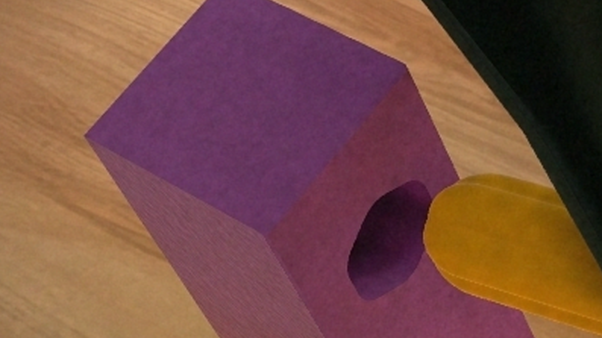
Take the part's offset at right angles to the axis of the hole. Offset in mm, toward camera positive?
11 mm

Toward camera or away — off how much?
11 mm toward the camera.

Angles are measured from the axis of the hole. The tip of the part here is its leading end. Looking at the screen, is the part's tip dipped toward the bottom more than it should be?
Yes

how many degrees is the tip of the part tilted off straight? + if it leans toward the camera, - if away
-5°

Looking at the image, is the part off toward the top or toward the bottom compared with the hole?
It's off toward the top of the image.

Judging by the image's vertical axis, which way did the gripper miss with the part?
Up

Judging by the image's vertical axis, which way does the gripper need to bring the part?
Down
